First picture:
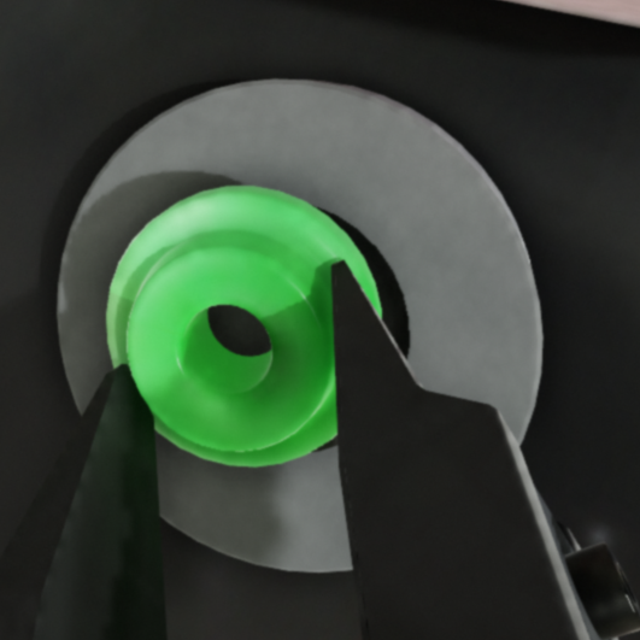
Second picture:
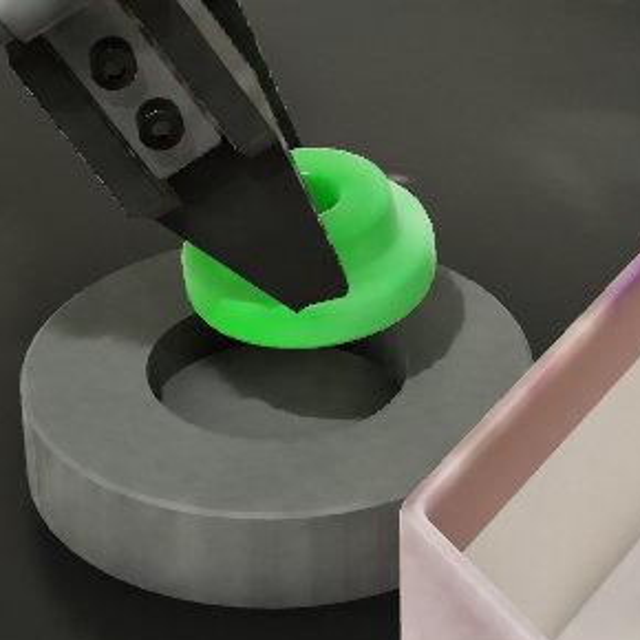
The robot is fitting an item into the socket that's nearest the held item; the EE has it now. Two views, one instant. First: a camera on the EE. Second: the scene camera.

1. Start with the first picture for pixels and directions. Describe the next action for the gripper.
Tilt the item's tail end 4° left and 3° toward the top of the picture, pivoting on its leading end. Move the item 1.0 mm right and 4.7 mm toward the bottom of the picture. Then guide it straight in.
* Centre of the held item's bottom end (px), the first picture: (247, 316)
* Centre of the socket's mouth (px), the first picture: (280, 326)
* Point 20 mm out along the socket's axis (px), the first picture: (242, 369)
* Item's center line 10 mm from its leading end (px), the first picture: (230, 343)
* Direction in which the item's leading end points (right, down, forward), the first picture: [0.22, -0.07, 0.97]
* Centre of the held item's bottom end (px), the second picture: (311, 276)
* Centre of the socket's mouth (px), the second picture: (277, 365)
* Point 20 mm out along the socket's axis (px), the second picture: (273, 236)
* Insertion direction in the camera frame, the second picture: [0.00, 0.84, 0.55]
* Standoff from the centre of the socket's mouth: 14.0 mm
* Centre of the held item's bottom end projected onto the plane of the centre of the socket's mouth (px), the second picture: (313, 366)
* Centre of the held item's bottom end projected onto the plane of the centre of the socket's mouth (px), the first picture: (272, 292)
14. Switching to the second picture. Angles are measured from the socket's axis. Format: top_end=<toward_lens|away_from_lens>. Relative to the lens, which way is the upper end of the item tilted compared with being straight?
top_end=toward_lens
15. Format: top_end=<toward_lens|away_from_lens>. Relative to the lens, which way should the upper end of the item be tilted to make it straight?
top_end=away_from_lens
